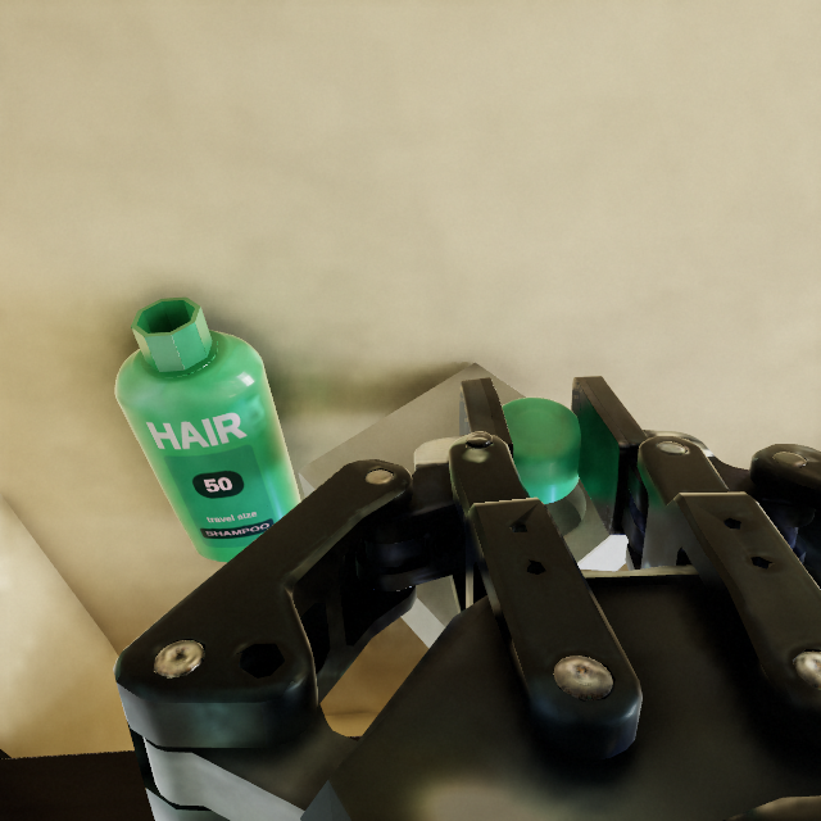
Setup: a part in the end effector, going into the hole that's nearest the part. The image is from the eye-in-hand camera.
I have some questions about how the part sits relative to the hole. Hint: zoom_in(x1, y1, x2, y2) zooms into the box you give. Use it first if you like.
zoom_in(440, 430, 620, 610)
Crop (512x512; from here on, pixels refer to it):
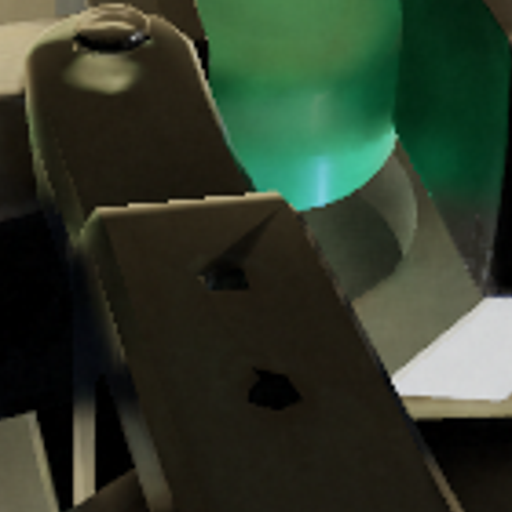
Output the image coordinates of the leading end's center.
[261, 112]
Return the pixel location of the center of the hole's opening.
[276, 201]
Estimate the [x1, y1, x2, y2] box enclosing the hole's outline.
[140, 100, 415, 314]
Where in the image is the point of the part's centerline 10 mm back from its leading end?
[267, 33]
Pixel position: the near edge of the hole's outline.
[268, 313]
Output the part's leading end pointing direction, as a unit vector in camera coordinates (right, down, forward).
[0.07, 0.73, 0.68]
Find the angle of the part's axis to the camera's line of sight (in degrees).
42
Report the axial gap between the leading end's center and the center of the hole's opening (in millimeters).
6.9
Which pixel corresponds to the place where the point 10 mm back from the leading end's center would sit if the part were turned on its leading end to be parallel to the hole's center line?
[267, 35]
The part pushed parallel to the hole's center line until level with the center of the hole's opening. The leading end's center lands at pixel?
[257, 162]
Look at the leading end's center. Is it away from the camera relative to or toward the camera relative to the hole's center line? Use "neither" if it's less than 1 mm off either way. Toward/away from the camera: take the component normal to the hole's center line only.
away
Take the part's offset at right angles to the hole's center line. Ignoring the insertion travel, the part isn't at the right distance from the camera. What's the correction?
Bring it closer to the camera.
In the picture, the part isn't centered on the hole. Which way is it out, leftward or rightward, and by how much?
Leftward, 1.9 mm
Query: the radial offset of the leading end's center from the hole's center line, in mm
4.7
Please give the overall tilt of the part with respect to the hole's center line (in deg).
1
